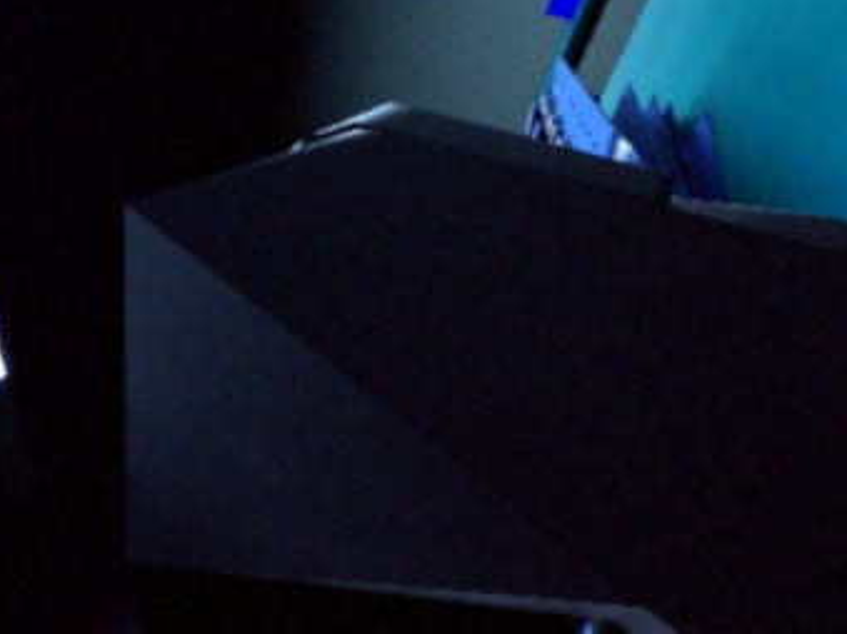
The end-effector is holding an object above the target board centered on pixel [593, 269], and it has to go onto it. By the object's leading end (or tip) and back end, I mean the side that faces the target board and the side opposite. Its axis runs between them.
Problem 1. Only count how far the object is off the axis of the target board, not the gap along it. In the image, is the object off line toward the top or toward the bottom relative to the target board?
Toward the top

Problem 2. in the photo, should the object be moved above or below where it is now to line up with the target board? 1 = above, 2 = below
2

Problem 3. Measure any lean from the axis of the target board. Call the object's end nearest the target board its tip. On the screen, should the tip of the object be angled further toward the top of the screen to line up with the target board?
No
